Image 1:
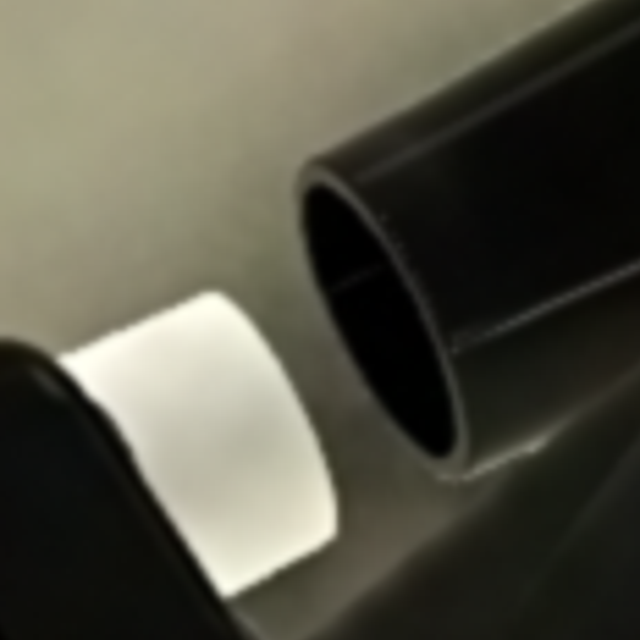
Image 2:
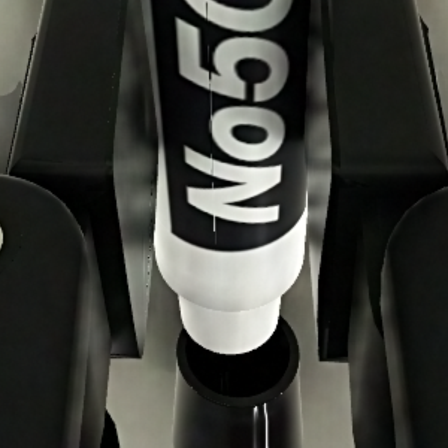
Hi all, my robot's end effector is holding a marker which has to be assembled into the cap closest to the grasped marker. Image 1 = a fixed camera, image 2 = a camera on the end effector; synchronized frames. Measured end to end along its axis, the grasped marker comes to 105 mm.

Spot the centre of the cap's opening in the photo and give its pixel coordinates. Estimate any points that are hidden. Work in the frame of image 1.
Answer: (380, 321)
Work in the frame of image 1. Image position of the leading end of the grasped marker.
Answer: (267, 417)
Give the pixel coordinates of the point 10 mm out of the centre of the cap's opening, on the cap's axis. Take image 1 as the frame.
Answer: (180, 419)
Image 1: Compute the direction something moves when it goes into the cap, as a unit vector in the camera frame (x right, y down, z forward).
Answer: [0.87, -0.42, 0.25]
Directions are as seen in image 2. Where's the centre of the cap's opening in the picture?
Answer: (237, 349)
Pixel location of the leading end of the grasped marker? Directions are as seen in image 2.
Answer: (229, 311)
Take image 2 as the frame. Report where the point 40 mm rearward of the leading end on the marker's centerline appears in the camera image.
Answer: (227, 70)
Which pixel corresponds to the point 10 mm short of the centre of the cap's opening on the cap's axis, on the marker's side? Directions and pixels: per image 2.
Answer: (237, 304)
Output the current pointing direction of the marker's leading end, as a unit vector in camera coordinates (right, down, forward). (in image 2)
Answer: [0.08, 0.73, 0.68]
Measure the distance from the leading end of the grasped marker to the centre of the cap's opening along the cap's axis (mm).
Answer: 6 mm
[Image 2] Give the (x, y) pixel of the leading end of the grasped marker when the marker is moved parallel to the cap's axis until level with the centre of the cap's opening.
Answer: (229, 338)
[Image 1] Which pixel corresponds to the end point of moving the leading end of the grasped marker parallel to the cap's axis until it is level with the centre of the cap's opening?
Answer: (391, 356)
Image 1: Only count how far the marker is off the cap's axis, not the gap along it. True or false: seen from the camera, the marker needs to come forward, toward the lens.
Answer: True
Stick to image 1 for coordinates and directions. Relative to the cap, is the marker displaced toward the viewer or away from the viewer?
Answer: Away from the viewer
